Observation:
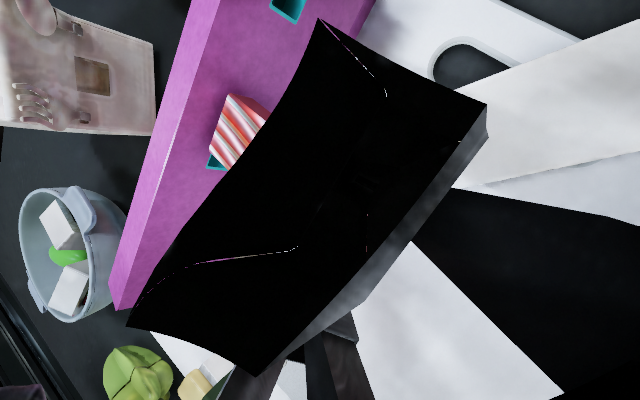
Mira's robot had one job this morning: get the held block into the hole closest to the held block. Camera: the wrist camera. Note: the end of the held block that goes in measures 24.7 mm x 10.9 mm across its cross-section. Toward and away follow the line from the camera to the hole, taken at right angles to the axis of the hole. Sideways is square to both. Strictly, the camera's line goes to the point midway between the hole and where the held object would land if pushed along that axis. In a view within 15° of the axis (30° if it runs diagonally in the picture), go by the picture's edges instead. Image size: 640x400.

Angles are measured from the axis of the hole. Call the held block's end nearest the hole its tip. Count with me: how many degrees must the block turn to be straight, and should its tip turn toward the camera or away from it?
8.2 degrees, away from the camera.
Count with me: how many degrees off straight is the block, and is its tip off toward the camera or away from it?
8.2 degrees, toward the camera.
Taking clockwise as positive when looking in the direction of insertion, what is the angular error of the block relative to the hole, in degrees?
-2.0°
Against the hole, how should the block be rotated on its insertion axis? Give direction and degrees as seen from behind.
Clockwise 2.0°
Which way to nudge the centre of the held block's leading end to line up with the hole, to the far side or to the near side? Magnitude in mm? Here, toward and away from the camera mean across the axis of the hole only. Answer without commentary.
far side, 9.1 mm
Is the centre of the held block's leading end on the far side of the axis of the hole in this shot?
no
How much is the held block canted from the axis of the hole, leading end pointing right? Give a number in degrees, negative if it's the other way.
-4.9
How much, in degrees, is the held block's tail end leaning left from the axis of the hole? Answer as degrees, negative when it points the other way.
-4.9
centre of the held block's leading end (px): (229, 123)
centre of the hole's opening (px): (230, 142)
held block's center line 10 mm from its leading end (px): (244, 137)
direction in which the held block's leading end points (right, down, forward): [-0.69, -0.60, 0.40]
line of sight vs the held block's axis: 44.7°
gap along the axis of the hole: 2.5 mm
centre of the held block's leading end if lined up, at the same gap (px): (233, 145)
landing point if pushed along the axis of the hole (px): (226, 120)
